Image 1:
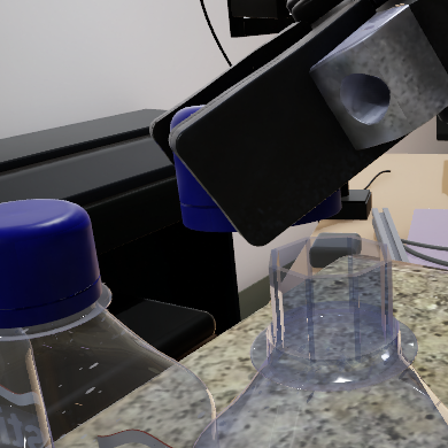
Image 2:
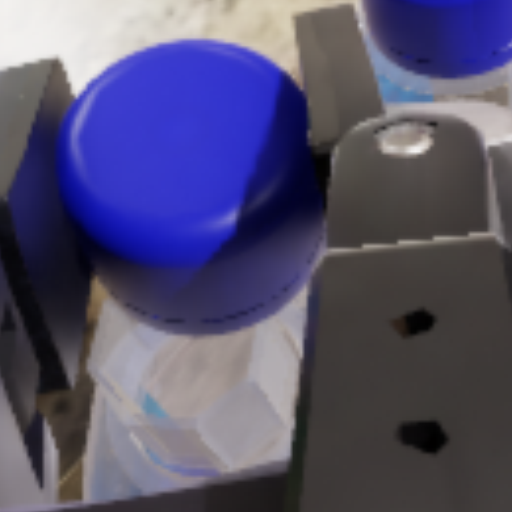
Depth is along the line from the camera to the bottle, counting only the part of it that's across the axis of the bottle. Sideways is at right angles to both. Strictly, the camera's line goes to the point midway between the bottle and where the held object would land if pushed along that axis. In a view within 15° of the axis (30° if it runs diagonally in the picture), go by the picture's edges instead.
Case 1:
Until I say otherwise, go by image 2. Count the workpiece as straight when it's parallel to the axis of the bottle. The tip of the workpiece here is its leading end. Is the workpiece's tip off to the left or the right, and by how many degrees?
The left, 7°
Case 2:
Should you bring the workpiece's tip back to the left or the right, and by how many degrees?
The right, 7°
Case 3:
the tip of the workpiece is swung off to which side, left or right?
left
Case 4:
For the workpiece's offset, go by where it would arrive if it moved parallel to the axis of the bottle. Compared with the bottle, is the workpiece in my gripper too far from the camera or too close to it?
It's too far from the camera.
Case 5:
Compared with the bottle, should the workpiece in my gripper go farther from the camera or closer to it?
It should go closer to the camera.
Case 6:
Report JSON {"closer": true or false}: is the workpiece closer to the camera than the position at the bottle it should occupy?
{"closer": false}
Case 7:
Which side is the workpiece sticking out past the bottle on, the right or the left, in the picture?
right
